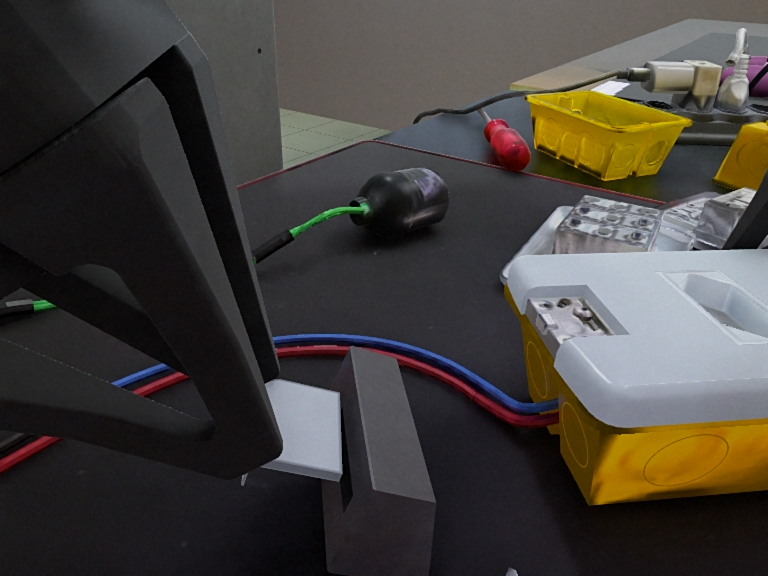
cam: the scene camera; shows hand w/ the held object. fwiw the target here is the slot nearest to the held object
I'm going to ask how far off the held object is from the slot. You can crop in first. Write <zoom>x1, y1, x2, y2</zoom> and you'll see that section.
<zoom>190, 260, 470, 540</zoom>
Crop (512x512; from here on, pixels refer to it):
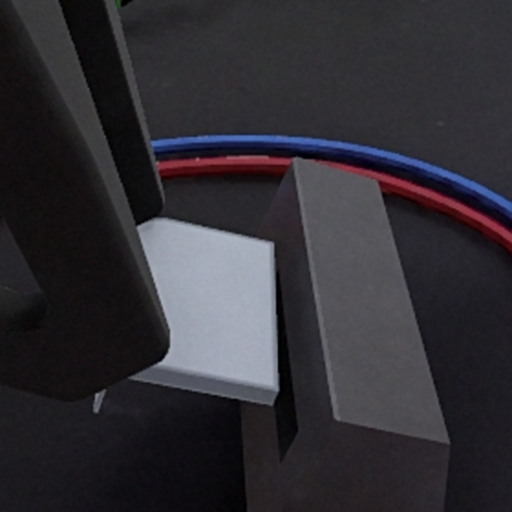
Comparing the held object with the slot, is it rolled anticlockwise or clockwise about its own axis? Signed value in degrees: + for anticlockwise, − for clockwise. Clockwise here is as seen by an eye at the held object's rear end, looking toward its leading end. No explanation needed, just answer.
-3
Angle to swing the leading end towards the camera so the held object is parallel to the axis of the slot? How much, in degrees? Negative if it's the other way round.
-4
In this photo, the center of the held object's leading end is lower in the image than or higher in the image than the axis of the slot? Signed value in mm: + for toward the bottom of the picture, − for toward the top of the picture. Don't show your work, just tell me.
-5
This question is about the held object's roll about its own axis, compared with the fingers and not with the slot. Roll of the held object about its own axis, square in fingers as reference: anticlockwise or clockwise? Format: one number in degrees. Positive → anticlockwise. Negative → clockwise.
1
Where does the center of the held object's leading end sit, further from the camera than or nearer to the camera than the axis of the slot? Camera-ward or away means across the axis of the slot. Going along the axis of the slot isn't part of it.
nearer
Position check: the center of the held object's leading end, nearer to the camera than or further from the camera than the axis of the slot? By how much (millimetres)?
6 mm nearer
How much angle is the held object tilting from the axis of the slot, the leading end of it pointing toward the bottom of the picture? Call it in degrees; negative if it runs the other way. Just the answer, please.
-1
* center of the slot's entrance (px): [279, 358]
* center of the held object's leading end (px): [273, 317]
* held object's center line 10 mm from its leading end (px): [200, 302]
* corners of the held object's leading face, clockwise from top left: [274, 242], [278, 391], [272, 405], [268, 255]
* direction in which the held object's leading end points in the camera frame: [0.93, 0.26, 0.24]
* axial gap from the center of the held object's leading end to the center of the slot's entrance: 4 mm
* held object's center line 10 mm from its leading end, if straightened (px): [201, 300]
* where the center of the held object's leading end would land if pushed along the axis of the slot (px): [300, 323]
